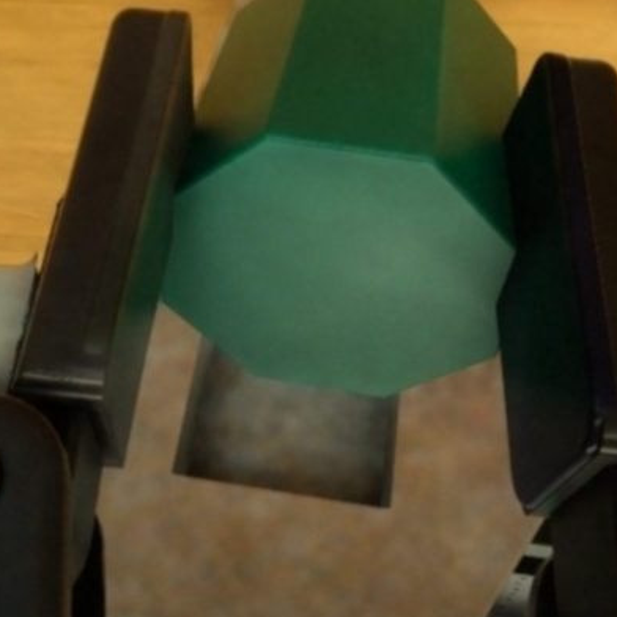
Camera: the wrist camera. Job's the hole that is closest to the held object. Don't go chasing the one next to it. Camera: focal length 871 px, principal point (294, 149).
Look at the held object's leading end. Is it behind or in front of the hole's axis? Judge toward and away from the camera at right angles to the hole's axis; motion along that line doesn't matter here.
In front
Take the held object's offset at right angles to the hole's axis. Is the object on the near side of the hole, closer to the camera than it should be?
Yes
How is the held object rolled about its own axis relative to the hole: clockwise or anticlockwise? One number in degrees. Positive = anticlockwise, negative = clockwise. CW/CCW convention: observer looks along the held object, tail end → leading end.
-1
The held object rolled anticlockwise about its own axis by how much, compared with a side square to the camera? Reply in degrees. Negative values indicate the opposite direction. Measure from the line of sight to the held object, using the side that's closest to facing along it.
-2
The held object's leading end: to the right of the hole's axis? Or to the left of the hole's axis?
Right
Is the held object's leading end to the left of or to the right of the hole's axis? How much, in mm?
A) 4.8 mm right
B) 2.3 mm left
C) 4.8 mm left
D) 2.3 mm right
A
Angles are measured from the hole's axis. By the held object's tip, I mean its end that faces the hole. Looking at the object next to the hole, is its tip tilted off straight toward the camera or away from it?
Its tip is tilted off toward the camera.
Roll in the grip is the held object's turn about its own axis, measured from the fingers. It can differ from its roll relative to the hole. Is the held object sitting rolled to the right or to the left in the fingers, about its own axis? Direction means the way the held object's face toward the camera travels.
Left
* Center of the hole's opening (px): (296, 381)
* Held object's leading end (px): (338, 270)
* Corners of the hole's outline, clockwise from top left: (215, 271), (408, 299), (390, 509), (171, 474)
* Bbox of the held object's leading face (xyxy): [242, 169, 415, 402]
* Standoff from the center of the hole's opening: 60.5 mm
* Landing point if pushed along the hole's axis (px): (319, 404)
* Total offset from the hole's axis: 6.2 mm
